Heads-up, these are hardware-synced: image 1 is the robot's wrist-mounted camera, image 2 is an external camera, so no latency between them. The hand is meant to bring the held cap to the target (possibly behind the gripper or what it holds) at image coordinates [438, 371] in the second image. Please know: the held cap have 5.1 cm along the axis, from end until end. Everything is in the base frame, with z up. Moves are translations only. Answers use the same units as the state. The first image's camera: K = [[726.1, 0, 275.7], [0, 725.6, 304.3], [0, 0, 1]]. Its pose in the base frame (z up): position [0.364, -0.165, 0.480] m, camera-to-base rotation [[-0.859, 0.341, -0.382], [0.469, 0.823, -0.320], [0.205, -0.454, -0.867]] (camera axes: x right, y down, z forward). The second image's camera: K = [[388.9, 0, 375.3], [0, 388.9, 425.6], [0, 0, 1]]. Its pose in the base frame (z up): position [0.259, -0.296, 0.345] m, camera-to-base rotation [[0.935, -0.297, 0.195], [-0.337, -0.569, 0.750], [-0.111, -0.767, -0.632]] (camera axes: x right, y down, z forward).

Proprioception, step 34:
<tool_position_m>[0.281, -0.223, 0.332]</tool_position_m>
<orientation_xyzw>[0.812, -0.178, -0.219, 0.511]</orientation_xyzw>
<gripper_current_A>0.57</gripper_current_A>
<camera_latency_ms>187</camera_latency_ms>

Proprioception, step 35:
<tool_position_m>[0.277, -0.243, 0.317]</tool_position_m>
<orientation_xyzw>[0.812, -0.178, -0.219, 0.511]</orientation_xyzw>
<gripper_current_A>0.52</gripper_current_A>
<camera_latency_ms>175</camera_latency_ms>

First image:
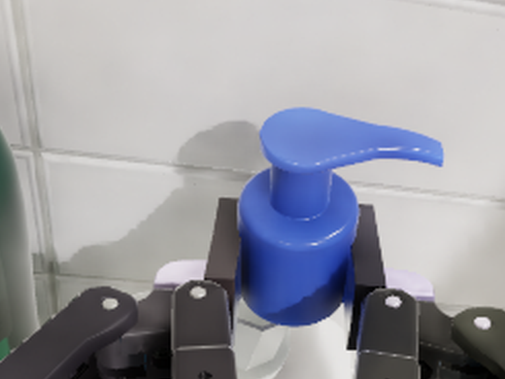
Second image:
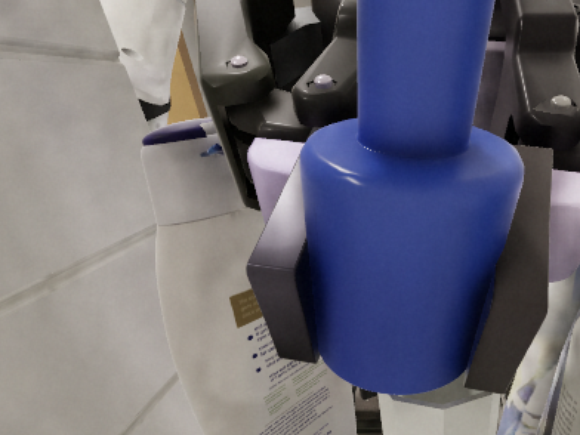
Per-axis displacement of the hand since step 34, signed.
[-0.004, -0.020, -0.015]
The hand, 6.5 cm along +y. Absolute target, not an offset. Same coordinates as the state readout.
[0.277, -0.178, 0.317]
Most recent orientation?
[0.812, -0.178, -0.219, 0.511]
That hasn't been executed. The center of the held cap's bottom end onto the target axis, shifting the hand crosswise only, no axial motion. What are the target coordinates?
[0.284, -0.247, 0.317]
